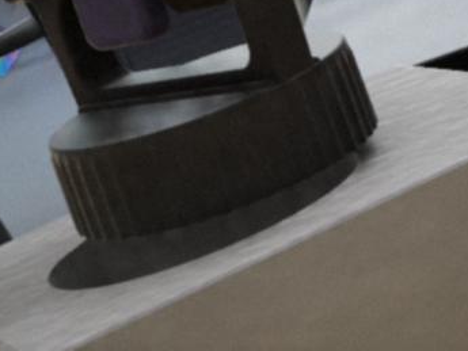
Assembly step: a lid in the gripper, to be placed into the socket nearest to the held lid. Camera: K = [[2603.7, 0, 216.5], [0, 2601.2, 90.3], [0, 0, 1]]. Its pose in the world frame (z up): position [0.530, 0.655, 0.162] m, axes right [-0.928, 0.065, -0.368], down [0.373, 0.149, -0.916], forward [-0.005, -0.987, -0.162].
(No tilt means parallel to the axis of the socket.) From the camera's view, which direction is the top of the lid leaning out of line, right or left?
Right

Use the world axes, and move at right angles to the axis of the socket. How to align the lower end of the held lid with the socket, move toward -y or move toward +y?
+y

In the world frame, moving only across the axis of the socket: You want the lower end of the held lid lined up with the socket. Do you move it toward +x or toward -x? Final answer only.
+x

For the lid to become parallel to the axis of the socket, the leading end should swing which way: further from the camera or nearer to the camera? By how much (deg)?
nearer, 1.2°

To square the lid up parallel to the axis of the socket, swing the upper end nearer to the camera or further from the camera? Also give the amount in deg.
further, 1.2°

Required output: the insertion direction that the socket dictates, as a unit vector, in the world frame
[0.00, 0.00, -1.00]

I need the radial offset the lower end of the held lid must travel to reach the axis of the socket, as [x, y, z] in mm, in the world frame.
[8.3, 6.9, 0.0]

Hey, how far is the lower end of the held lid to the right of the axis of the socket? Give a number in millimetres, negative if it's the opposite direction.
8.4

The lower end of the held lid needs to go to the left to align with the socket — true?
yes

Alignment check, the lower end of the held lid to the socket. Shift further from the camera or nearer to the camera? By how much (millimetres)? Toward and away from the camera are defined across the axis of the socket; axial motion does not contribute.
nearer, 6.8 mm

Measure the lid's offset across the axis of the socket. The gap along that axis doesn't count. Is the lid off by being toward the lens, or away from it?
Away from the lens, 6.8 mm.

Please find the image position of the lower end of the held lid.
(227, 175)

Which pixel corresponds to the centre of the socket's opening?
(202, 217)

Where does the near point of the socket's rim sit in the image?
(214, 252)

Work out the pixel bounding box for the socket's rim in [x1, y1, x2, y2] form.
[48, 149, 358, 289]

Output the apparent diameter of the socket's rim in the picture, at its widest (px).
334 px

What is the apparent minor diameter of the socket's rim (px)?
68 px

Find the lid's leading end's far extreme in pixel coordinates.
(214, 146)

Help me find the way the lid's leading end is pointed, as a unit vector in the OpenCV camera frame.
[0.34, 0.92, 0.18]

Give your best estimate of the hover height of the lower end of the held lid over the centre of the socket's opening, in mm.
5.0 mm

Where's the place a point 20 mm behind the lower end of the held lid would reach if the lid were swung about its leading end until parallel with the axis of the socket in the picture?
(193, 90)

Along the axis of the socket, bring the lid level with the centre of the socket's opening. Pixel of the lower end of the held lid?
(235, 196)
